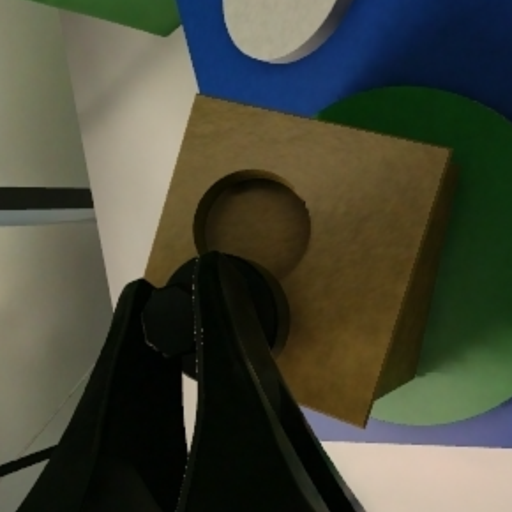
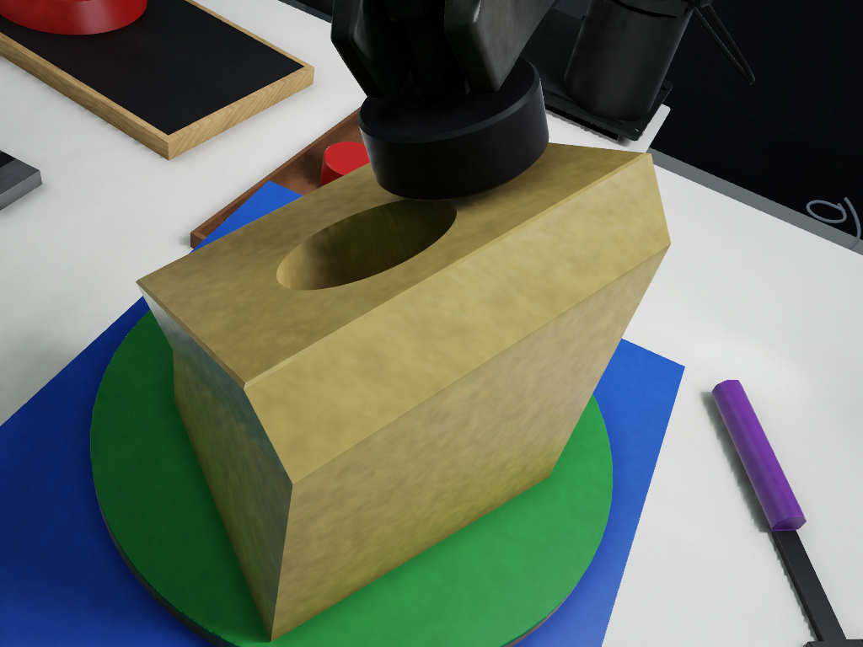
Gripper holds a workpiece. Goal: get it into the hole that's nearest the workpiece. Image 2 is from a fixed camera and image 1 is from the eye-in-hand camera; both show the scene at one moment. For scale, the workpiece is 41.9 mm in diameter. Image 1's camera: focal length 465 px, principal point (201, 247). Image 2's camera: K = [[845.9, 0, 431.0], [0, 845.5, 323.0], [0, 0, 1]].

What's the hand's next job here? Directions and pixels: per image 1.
Tilt the workpiece's back end 11° right and 5° down in the image, pivoting on its leading end. Move the workpiece 5.6 mm right and 31.3 mm up in the image. Then guide it straight in.
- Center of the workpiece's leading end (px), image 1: (231, 317)
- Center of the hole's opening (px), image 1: (250, 228)
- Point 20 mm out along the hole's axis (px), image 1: (240, 224)
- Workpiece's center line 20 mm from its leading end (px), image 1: (207, 318)
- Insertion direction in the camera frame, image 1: [0.25, 0.03, 0.97]
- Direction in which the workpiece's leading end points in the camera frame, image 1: [0.43, 0.11, 0.90]
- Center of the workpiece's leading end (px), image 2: (460, 153)
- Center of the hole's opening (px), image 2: (365, 240)
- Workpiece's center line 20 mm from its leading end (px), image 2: (441, 74)
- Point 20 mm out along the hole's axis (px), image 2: (332, 157)
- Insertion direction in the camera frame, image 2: [0.32, 0.84, 0.44]
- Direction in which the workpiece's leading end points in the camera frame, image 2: [0.23, 0.75, 0.62]
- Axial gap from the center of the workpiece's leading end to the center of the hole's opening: 6.4 mm
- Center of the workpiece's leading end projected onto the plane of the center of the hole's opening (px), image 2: (469, 178)
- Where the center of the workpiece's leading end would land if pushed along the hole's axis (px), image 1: (234, 315)
